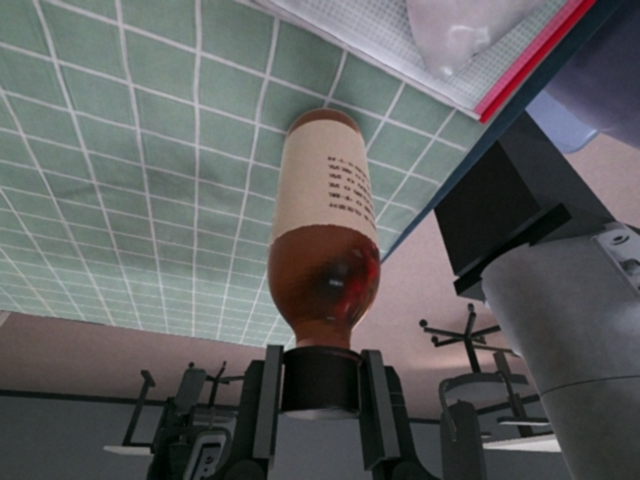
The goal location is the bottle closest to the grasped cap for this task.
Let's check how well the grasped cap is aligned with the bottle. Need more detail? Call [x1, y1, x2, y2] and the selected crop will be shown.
[210, 280, 400, 470]
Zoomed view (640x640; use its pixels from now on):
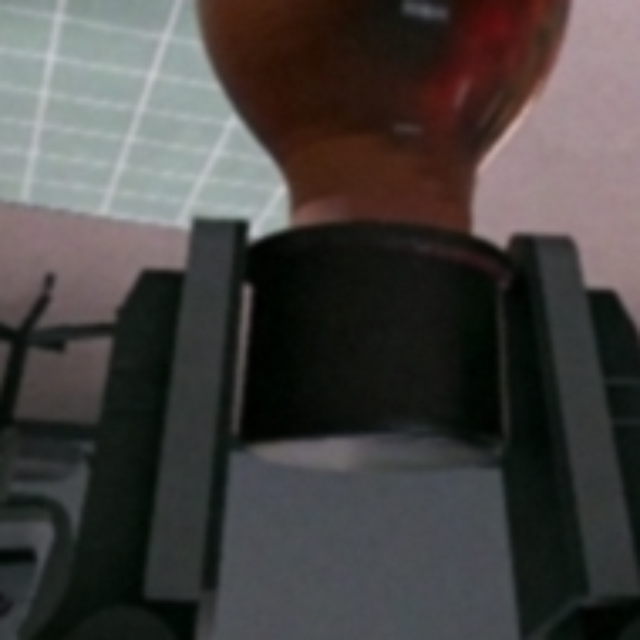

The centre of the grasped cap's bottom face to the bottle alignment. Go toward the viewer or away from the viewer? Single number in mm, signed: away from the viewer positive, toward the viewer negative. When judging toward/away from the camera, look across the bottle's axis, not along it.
15

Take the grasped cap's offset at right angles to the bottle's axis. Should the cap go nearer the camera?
No

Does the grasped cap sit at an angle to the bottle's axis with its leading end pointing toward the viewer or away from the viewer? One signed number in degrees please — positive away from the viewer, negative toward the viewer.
-2

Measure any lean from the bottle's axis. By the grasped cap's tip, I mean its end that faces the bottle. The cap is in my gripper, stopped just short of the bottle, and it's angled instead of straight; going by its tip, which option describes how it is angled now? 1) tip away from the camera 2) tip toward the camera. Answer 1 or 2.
2
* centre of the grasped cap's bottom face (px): x=376, y=263
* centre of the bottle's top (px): x=380, y=227
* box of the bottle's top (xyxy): [287, 192, 472, 257]
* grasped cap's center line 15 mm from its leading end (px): x=373, y=397
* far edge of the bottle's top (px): x=380, y=257
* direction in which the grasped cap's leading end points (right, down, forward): [0.02, -0.80, 0.60]
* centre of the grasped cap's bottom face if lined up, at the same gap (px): x=380, y=298
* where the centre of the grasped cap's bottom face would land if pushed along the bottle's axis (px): x=377, y=186
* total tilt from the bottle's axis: 2 degrees
